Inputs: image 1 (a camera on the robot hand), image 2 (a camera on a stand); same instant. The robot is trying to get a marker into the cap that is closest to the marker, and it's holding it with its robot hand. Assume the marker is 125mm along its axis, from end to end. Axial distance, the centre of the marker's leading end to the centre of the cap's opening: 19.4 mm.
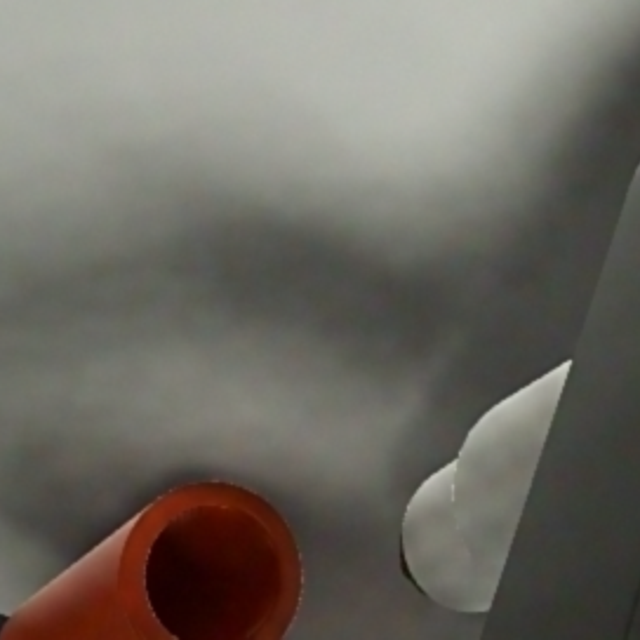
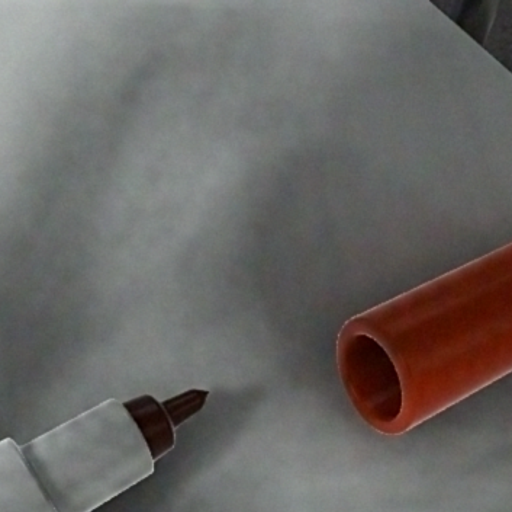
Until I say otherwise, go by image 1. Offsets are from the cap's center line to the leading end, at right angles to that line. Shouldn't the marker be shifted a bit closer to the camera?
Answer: Yes
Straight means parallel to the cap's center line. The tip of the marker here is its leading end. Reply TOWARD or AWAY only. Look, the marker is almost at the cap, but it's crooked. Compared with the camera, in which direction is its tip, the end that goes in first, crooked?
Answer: AWAY
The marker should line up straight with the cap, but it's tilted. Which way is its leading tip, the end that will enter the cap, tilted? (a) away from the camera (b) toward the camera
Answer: a
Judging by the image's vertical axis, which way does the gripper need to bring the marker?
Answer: Up
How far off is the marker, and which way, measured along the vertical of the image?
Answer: 7 mm toward the bottom
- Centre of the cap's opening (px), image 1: [215, 574]
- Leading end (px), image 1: [407, 568]
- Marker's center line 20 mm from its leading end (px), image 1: [512, 516]
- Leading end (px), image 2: [209, 391]
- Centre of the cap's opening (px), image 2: [370, 379]
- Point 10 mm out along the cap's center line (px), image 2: [303, 414]
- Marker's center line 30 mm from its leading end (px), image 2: [14, 503]
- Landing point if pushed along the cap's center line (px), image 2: [337, 325]
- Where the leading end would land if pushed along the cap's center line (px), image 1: [300, 621]
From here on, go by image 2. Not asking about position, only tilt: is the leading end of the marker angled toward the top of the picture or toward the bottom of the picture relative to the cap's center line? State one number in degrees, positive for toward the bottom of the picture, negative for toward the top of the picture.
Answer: -2.8
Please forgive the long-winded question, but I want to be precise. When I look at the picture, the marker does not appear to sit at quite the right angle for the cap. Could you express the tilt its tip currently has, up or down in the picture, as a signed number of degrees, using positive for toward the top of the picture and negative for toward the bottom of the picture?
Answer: +2.8°
